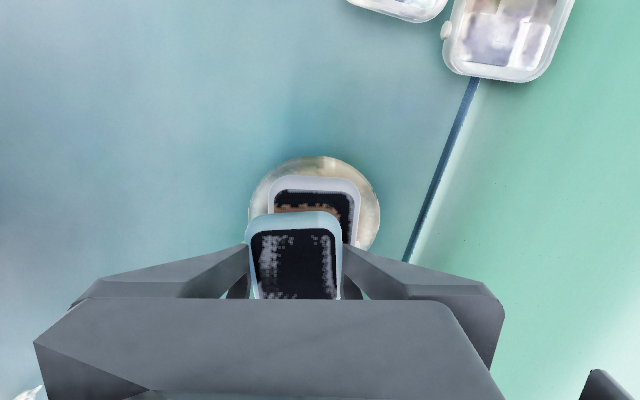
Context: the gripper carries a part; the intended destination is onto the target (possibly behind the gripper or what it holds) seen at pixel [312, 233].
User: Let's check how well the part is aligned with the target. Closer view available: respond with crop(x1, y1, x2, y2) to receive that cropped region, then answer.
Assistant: crop(170, 80, 420, 330)
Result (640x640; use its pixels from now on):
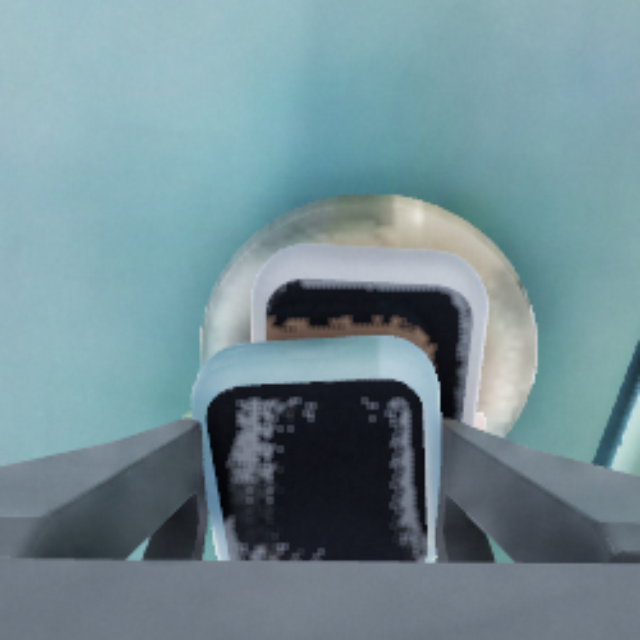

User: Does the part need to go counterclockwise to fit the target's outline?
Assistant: No

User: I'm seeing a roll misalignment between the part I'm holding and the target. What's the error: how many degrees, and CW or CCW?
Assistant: 6° CCW

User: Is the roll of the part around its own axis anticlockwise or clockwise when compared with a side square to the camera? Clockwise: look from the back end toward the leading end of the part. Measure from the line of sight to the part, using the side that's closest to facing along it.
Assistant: Anticlockwise

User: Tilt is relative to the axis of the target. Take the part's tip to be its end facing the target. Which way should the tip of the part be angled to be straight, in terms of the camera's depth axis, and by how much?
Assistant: Away from the camera, 2°

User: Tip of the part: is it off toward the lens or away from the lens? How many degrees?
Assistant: Toward the lens, 2°

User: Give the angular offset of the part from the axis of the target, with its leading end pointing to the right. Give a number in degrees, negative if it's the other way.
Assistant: -1

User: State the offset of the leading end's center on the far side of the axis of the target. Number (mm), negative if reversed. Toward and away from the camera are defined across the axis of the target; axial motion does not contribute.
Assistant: 10.3

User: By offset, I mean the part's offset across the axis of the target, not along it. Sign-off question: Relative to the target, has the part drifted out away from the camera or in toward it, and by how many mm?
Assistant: Out away from the camera, 10.3 mm
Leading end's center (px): (324, 452)
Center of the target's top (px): (365, 394)
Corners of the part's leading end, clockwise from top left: (190, 341), (434, 328), (440, 549), (227, 560)
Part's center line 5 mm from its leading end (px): (322, 472)
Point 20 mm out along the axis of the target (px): (365, 469)
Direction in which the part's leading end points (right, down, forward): [-0.02, -0.46, 0.89]
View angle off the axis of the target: 31°
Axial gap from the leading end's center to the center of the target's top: 1.7 mm
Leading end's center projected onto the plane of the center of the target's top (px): (324, 446)
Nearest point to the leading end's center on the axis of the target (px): (365, 399)
